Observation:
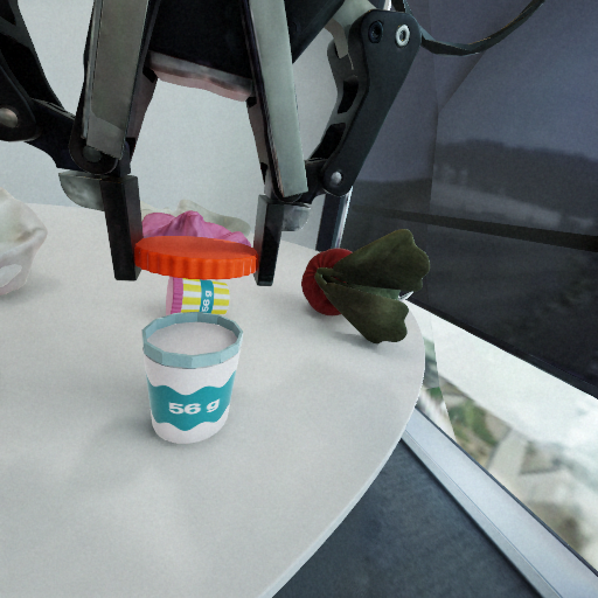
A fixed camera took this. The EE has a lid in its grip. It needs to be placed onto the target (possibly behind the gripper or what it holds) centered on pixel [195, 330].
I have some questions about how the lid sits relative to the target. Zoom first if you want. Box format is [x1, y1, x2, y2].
[110, 230, 290, 410]
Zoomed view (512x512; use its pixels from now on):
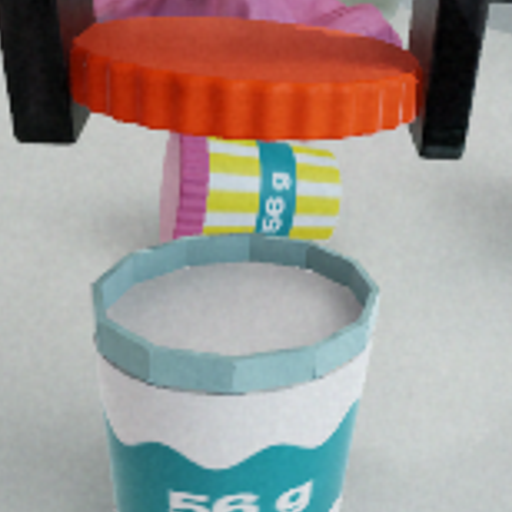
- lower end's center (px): [257, 94]
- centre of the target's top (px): [243, 286]
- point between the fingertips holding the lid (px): [255, 144]
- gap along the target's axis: 33.4 mm
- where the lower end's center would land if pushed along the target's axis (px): [249, 284]
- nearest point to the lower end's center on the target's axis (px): [251, 95]
